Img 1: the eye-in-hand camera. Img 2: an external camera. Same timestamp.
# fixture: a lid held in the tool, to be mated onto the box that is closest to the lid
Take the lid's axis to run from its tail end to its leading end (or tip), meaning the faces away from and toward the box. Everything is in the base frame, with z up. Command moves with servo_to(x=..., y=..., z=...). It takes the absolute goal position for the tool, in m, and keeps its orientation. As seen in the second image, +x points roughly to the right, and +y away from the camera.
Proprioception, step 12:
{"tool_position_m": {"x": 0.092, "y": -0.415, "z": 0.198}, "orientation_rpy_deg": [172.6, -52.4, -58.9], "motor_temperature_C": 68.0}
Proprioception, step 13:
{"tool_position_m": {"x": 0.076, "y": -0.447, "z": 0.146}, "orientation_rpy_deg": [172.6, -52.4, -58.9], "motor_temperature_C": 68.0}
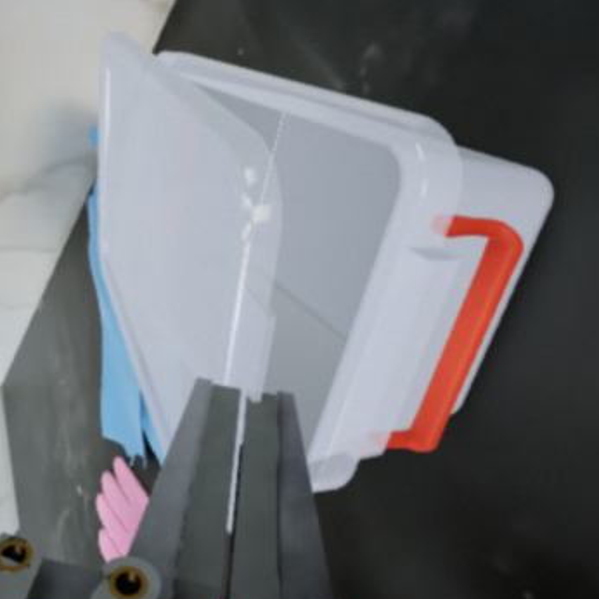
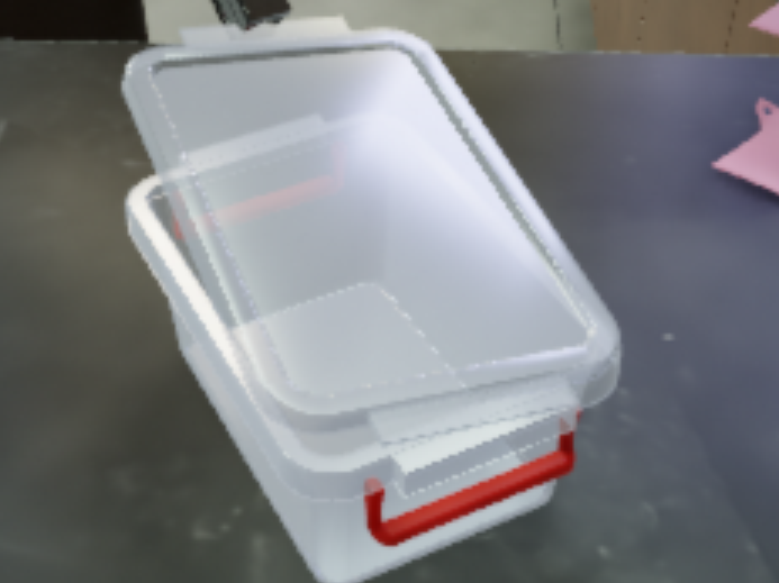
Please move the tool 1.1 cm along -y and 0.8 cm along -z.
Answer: servo_to(x=0.076, y=-0.458, z=0.138)

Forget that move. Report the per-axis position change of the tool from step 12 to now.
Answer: {"x": -0.016, "y": -0.032, "z": -0.052}

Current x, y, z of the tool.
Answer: {"x": 0.076, "y": -0.447, "z": 0.146}
